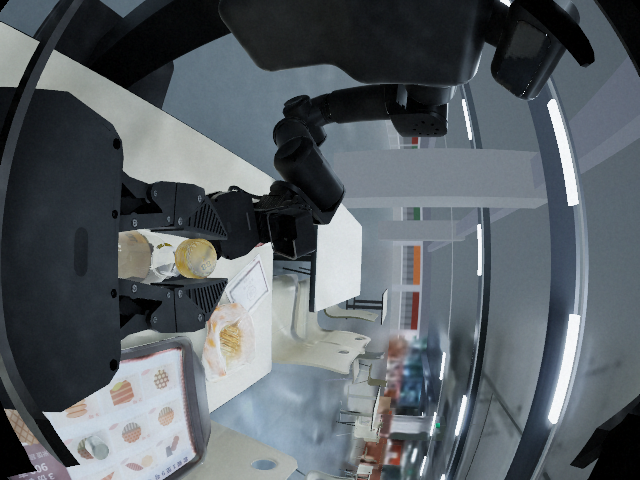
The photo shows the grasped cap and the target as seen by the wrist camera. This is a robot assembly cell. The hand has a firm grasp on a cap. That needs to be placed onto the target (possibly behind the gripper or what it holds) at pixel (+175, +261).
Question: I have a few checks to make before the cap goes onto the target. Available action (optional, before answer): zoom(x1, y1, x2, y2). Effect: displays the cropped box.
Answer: zoom(130, 190, 230, 290)
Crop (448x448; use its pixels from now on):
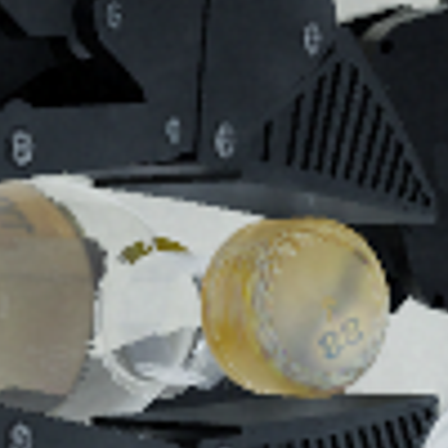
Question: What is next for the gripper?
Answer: Tilt the cap's back end 12° to the far side, pivoting on its leading end. Move the cap 0.3 cm toward the bottom of the picture and 0.4 cm to the far side. Then guide it straight on.
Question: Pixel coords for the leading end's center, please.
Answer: (271, 306)
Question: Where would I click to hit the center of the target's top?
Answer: (205, 321)
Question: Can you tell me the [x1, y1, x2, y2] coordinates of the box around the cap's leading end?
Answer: [198, 219, 339, 393]
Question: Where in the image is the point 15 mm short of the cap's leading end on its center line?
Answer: (319, 307)
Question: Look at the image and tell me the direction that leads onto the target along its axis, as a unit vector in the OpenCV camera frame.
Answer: [-0.95, 0.02, 0.30]
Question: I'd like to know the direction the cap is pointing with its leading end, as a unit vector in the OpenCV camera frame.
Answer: [-0.87, 0.04, 0.49]
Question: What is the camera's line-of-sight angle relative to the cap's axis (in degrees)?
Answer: 33°
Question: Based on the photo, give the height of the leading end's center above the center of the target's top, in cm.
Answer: 2.3 cm
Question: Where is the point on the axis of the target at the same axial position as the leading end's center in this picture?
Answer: (287, 324)
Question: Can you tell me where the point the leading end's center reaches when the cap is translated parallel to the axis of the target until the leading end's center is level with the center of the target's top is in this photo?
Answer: (189, 304)
